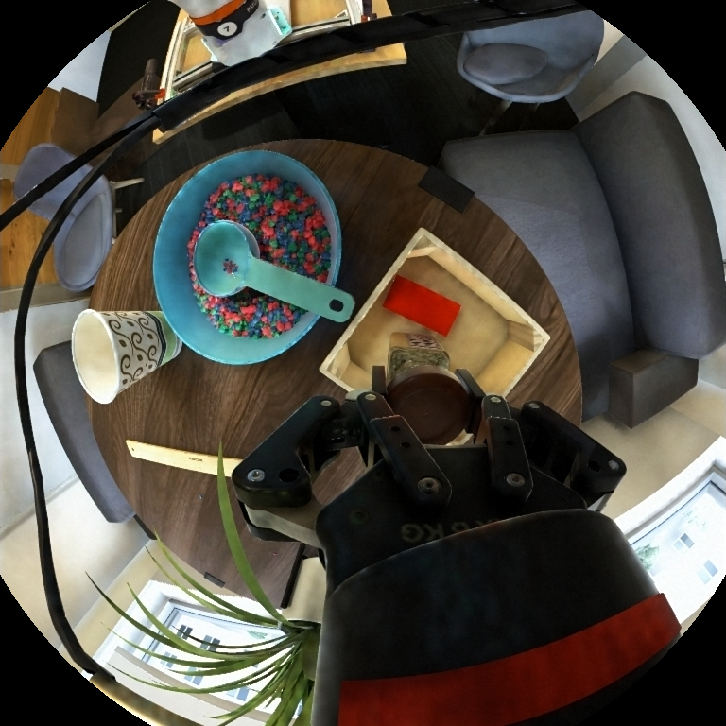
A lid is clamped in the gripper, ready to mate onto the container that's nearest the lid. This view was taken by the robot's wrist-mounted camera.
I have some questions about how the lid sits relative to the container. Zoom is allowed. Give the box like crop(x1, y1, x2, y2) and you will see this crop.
crop(350, 330, 480, 460)
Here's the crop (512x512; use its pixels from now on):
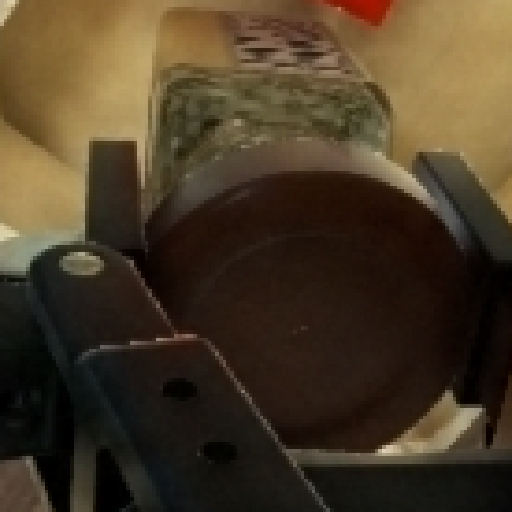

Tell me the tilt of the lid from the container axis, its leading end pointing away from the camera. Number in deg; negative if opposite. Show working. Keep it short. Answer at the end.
If it were straight, the lid would be seen about 24° from end-on
It's seen about 31° from end-on
Its rear end leans 31 - 24 = 7° away from the camera, so its leading end points towards the camera
So: -7

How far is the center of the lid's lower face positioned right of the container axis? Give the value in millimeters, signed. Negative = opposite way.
+0.5

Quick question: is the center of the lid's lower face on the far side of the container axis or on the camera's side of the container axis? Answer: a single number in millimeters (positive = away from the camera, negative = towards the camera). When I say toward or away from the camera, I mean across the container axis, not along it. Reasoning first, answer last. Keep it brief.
Leading end at (292, 293), container at (276, 250)
Gap along the axis ≈ 21.7 mm
Pushed straight on, it lands at (276, 238)
Its miss has a component of 12.2 px towards the camera
Scale that way ≈ 6.18 px/mm
Offset = 12.2 / 6.18 = 2.0 mm
So: -2.0
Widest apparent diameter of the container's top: 242 px
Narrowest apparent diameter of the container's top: 222 px
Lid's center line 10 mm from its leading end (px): (302, 332)
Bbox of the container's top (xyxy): [155, 134, 395, 359]
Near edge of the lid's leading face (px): (250, 142)
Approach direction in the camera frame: [0.09, -0.25, 0.96]
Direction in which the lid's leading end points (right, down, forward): [0.06, -0.36, 0.93]
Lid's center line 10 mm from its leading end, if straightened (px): (300, 324)
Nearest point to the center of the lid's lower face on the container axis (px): (291, 307)
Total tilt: 7°
